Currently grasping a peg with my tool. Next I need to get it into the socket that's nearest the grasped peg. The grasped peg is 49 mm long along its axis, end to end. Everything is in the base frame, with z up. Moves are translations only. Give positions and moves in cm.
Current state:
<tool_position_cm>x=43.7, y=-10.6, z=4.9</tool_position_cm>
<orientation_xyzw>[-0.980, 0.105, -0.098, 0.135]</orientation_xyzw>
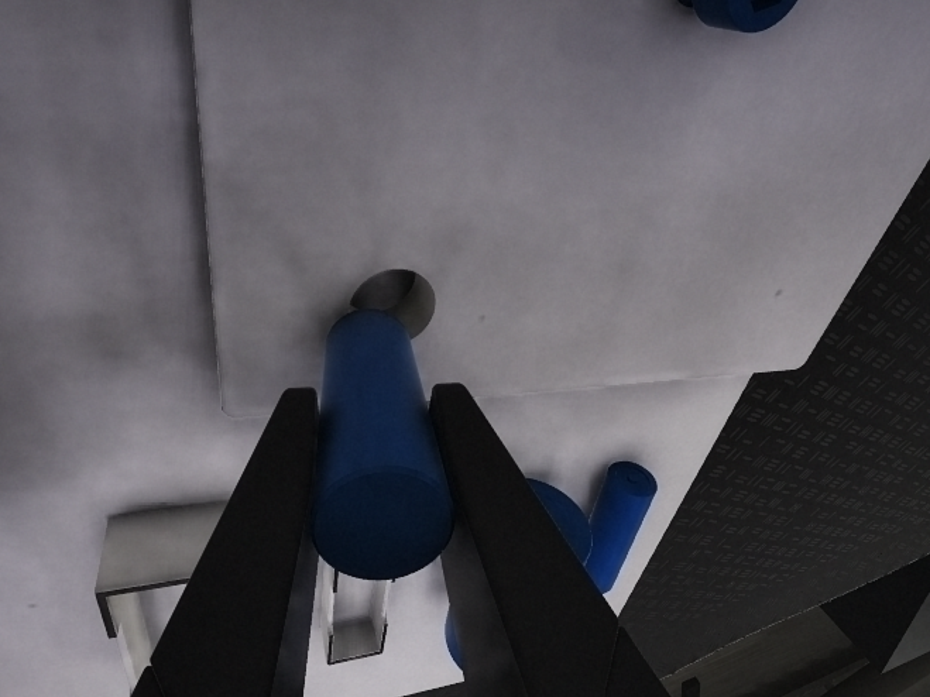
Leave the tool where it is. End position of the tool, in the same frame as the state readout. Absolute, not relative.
x=43.7, y=-10.6, z=4.9
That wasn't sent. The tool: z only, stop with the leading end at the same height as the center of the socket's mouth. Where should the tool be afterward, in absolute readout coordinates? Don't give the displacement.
x=43.7, y=-10.6, z=4.5
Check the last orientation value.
[-0.980, 0.105, -0.098, 0.135]
